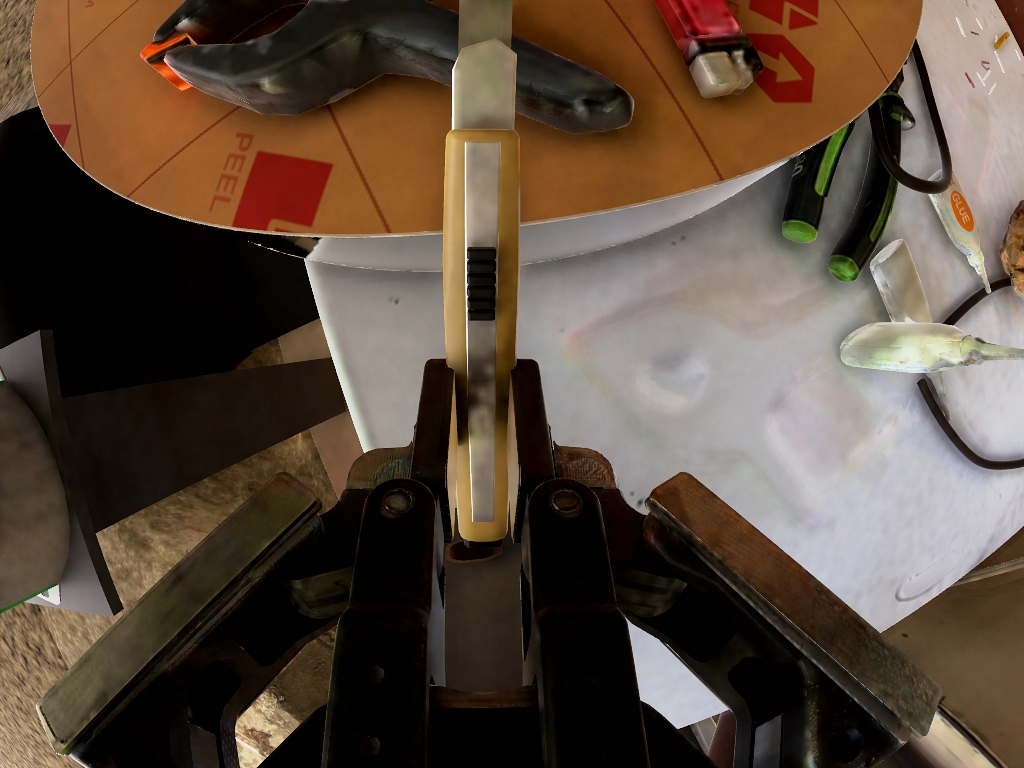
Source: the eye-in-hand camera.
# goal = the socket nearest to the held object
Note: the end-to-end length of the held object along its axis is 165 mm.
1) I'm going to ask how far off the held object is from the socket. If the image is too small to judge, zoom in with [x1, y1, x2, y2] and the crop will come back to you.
[380, 420, 570, 610]
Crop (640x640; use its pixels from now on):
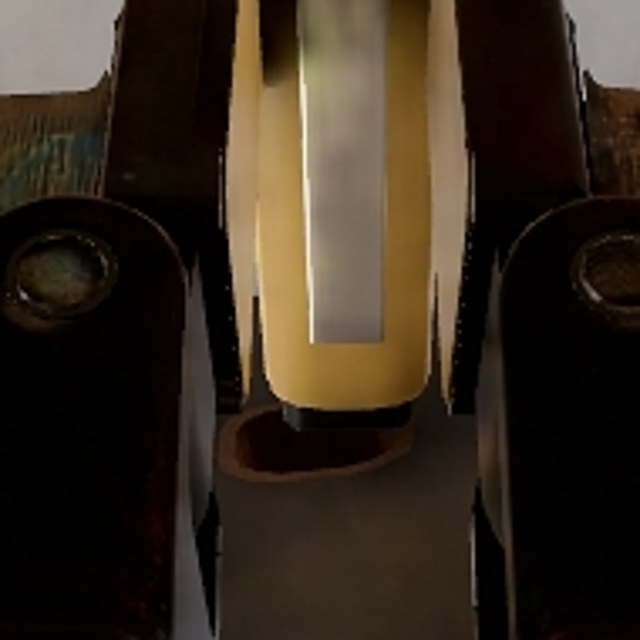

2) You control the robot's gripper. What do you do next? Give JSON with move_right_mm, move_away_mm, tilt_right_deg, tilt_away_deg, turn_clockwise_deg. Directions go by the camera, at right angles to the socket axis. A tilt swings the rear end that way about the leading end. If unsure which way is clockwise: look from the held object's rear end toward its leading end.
{"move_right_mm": -3.6, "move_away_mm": 1.3, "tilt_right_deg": -7, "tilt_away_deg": 14, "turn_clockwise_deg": 0}

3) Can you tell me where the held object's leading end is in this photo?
(348, 407)

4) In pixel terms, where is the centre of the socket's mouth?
(315, 436)

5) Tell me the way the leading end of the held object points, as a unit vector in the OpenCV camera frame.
[-0.03, 0.82, 0.58]

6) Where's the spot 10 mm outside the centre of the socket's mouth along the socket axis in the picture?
(295, 357)

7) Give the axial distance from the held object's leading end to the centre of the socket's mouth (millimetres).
3.8

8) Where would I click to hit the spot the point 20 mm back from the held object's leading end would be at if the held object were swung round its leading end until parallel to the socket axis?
(309, 236)
